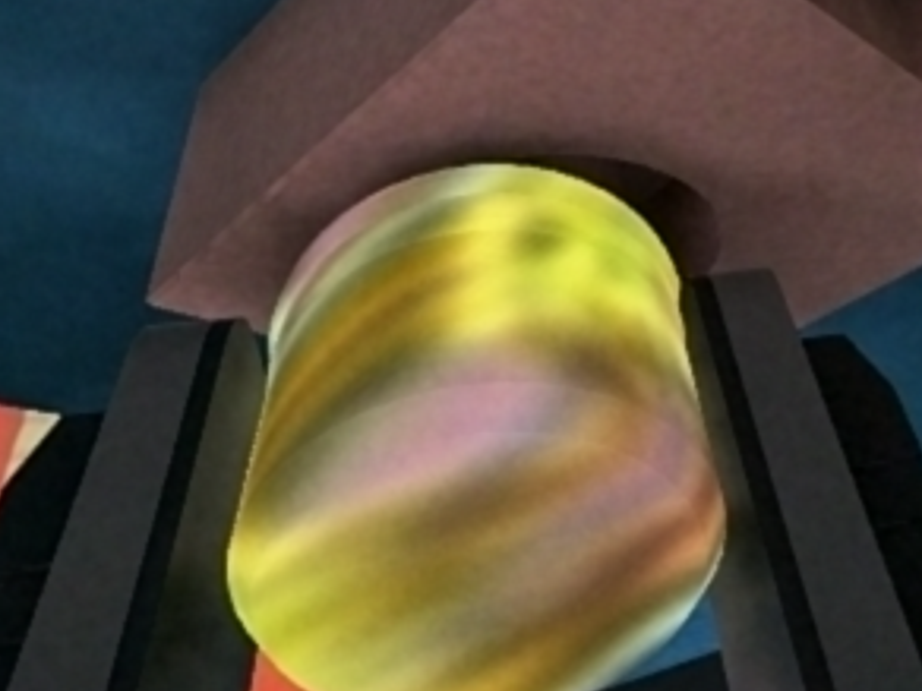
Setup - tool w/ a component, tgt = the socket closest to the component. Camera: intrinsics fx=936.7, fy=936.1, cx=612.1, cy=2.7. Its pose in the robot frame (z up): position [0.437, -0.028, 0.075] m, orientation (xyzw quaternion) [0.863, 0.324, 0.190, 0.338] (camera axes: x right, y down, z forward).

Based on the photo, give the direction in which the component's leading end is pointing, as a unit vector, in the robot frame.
[0.22, -0.27, -0.94]
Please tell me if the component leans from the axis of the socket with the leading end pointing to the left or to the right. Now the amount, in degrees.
0 deg
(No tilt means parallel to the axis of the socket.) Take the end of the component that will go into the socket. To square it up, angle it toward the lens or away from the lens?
Toward the lens
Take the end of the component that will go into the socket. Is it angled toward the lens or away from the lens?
Away from the lens
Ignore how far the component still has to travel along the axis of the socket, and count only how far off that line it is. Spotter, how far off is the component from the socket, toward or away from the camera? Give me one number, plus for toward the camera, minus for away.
+5.9 mm
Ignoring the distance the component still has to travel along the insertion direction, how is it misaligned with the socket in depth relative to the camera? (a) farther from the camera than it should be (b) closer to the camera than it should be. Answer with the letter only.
b
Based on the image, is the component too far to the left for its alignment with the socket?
Yes
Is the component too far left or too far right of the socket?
left
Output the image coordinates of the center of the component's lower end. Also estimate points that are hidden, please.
[480, 326]
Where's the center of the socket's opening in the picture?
[537, 265]
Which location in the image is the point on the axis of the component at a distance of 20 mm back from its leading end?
[480, 539]
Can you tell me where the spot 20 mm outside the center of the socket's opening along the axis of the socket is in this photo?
[550, 479]
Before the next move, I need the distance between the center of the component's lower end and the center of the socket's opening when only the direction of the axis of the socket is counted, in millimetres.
8.9 mm
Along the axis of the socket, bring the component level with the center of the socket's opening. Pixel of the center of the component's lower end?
[479, 236]
